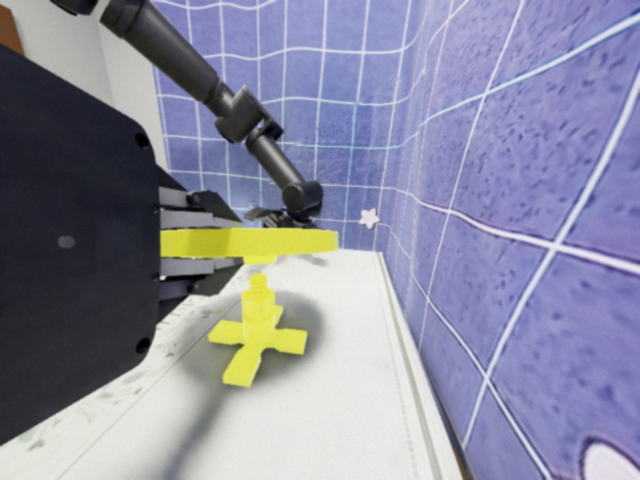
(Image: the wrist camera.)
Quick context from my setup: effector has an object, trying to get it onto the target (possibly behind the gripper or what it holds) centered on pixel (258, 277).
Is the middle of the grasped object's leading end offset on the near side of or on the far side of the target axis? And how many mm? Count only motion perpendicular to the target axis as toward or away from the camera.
Hard to tell from this view: somewhere between 3.0 mm to the near side and 8.0 mm to the far side. I'd look again from closer, or from another side.
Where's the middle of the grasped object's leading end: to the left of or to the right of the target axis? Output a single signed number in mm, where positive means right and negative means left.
+1.7
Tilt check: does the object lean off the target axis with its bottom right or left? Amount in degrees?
0 deg
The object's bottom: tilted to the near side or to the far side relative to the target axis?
Near side
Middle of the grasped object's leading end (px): (259, 262)
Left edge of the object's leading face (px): (241, 263)
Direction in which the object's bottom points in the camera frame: [0.02, 1.00, -0.02]
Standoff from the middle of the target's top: 20.0 mm
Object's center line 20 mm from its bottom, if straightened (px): (258, 246)
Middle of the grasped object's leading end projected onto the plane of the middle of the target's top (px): (259, 277)
